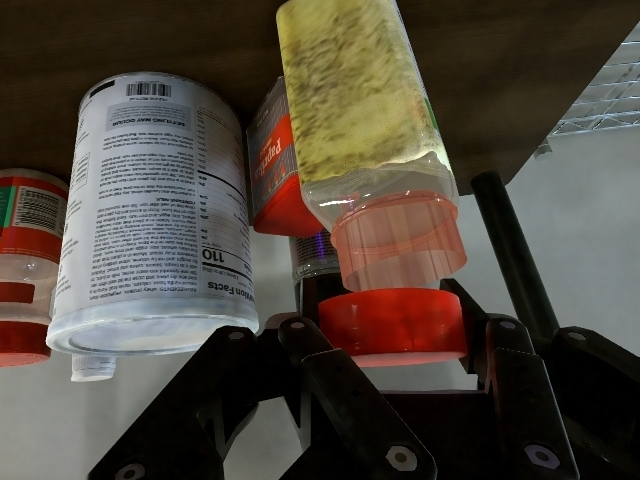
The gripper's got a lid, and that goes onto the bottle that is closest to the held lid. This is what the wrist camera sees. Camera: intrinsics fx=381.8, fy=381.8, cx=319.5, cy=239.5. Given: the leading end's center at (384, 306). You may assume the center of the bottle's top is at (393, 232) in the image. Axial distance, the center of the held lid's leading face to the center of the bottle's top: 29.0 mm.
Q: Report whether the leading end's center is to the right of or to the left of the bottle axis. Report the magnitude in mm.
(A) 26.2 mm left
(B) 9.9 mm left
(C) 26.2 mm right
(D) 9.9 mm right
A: B
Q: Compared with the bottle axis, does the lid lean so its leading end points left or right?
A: Right
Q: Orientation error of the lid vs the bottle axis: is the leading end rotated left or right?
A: Right
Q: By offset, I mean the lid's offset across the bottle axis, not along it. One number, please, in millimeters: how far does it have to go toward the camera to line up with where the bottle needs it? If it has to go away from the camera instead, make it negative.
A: +1.8 mm
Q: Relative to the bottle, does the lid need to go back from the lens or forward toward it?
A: Forward toward the lens, 1.8 mm.
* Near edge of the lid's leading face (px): (378, 288)
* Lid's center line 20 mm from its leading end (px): (390, 360)
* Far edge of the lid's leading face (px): (389, 319)
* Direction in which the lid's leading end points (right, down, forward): [-0.04, -0.92, 0.38]
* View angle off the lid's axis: 78°
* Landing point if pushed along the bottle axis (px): (370, 238)
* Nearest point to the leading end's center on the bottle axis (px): (410, 300)
